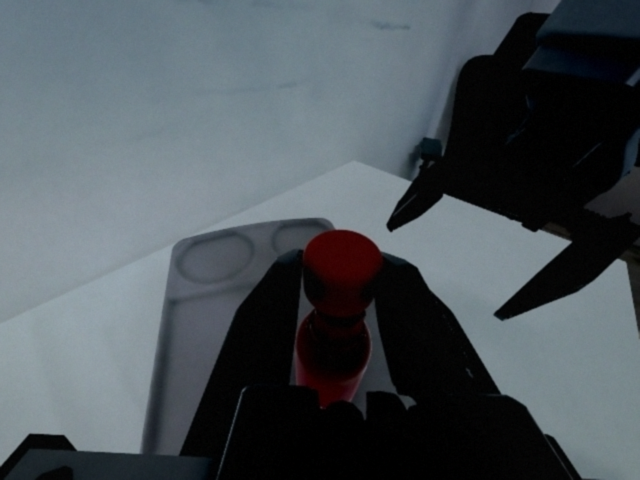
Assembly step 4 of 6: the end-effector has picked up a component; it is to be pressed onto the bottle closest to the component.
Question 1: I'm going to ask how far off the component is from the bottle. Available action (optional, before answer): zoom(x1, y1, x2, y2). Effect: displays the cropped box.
zoom(300, 230, 420, 350)
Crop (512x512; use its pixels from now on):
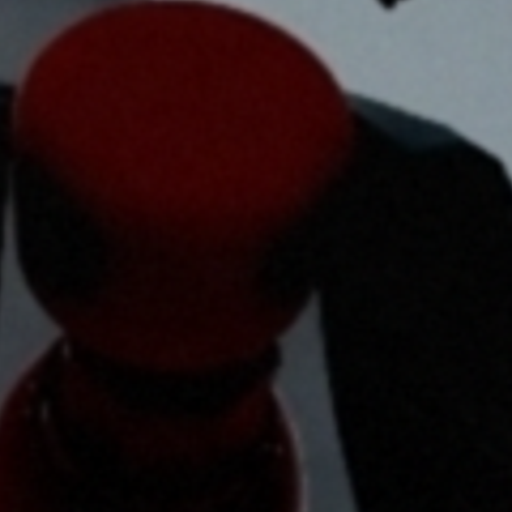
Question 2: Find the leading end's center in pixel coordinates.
(166,237)
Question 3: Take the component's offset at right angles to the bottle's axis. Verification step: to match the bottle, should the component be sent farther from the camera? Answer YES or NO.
YES
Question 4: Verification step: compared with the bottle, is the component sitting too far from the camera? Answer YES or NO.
NO
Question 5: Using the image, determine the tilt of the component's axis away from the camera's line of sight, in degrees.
38.2°
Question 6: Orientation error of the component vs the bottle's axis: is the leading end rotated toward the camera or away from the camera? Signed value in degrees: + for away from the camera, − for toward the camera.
1.1
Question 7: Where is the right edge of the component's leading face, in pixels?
(318,266)
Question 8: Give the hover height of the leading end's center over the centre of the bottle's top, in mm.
16 mm
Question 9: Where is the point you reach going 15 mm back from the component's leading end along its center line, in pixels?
(180,135)
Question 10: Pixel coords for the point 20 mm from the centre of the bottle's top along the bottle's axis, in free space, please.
(196,199)
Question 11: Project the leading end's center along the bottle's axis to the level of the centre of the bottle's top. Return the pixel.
(150,328)
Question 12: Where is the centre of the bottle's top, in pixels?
(173,316)
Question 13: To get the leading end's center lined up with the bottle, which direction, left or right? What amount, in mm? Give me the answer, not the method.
Right, 2 mm
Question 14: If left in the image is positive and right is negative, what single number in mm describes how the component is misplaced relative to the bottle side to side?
+2 mm
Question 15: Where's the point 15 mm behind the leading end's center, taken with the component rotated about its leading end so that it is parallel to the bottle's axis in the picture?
(183,133)
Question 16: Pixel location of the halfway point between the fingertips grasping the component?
(168,104)
